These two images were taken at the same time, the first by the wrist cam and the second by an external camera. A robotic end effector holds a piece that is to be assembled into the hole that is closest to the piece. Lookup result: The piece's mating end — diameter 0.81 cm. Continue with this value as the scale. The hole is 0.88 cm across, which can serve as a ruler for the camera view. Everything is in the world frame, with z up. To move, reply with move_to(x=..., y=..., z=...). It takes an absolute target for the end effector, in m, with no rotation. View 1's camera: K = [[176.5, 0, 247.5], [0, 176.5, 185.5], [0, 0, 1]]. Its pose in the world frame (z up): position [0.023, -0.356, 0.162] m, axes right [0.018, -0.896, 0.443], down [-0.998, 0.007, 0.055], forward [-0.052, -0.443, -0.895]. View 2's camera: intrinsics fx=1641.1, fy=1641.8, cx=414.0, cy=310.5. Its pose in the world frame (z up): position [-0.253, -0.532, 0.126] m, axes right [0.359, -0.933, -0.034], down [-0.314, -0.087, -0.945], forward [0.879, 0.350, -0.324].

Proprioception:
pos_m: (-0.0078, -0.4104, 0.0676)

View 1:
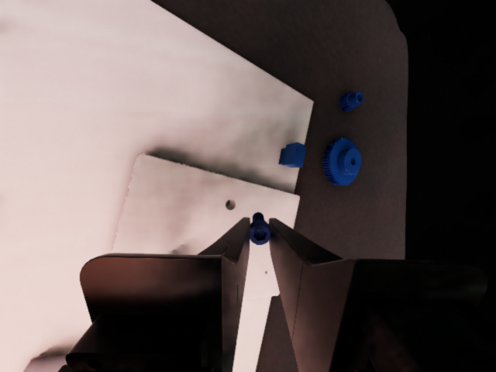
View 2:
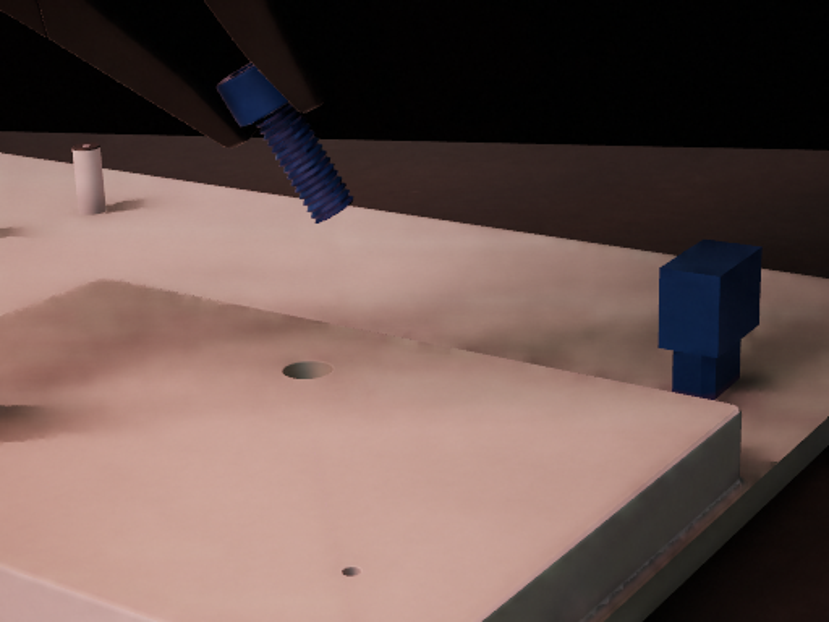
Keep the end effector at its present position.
move_to(x=-0.0078, y=-0.4104, z=0.0676)

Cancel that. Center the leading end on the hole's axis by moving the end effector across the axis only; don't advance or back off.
move_to(x=-0.0029, y=-0.4013, z=0.0676)
